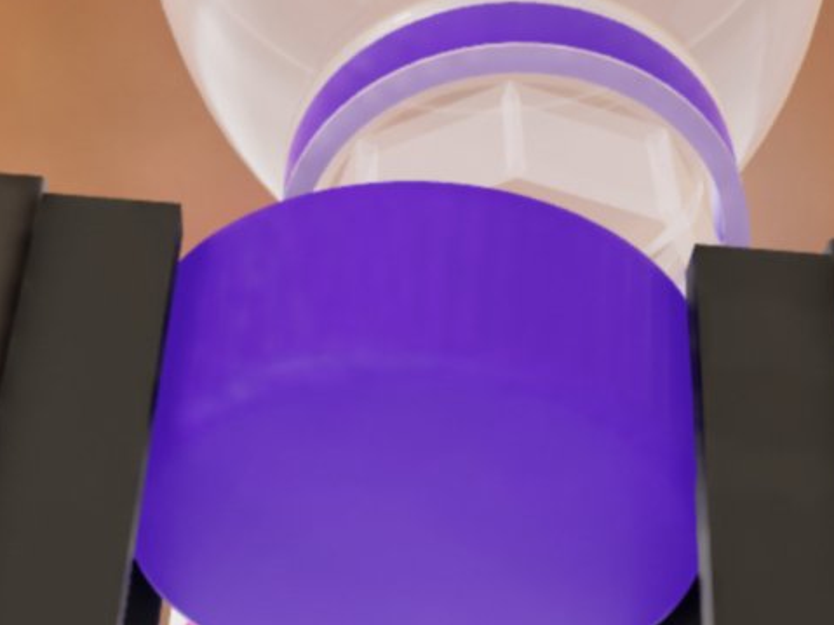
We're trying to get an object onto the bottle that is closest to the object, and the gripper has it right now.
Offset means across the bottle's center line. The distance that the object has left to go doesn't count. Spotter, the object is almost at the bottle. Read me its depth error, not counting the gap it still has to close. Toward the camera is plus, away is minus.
+3.6 mm

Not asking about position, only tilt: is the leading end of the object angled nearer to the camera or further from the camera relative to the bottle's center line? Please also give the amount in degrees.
10° nearer

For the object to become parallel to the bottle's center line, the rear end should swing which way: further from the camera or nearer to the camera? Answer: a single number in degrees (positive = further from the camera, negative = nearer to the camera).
-10

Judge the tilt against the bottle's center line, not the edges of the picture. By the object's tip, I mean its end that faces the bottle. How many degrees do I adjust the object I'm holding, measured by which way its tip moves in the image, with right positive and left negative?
-3°

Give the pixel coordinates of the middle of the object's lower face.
(422, 372)

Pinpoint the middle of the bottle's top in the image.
(520, 337)

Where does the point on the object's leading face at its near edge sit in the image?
(407, 176)

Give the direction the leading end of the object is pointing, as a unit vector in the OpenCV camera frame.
[0.03, -0.67, 0.74]

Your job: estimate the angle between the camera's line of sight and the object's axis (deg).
52

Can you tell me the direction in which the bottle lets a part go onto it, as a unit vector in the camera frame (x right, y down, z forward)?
[-0.01, -0.53, 0.85]

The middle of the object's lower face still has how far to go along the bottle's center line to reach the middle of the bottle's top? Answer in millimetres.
6.9 mm

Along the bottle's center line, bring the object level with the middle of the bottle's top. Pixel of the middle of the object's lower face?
(422, 296)
